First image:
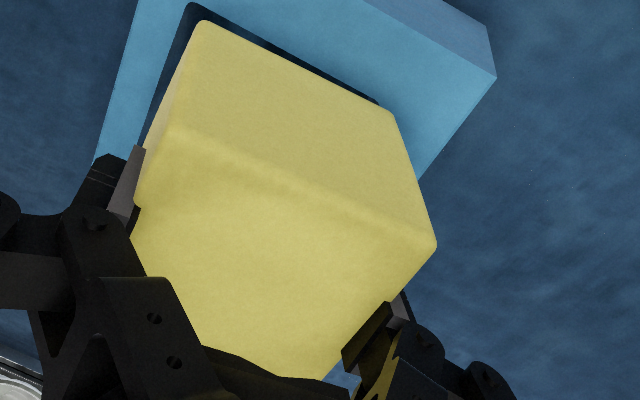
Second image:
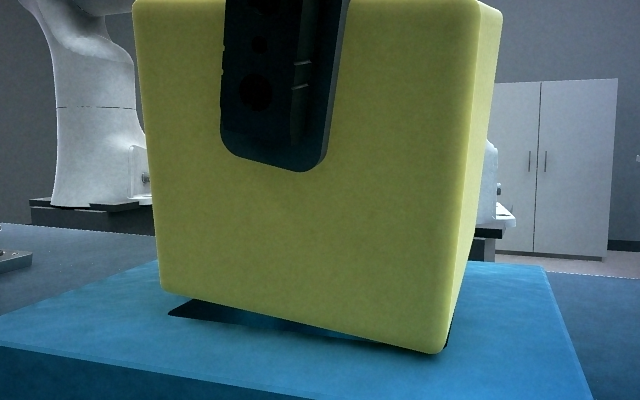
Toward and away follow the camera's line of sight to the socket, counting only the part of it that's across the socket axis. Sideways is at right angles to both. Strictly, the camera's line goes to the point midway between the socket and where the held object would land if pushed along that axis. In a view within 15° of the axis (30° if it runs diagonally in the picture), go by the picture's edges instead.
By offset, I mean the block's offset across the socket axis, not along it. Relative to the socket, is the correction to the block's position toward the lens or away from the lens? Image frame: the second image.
Away from the lens

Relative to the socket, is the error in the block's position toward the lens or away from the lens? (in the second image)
Toward the lens

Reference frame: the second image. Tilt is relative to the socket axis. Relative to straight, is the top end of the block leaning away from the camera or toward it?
It leans 12.2 degrees toward the camera.

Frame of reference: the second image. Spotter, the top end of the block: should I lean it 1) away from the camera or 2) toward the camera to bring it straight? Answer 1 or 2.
1

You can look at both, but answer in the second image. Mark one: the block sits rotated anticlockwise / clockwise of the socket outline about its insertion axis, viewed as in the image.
clockwise

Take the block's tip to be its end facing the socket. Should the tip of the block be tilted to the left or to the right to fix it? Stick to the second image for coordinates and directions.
The tip should be tilted to the right.

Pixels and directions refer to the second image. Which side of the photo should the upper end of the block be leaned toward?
The left.

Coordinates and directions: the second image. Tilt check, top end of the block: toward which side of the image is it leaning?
Right
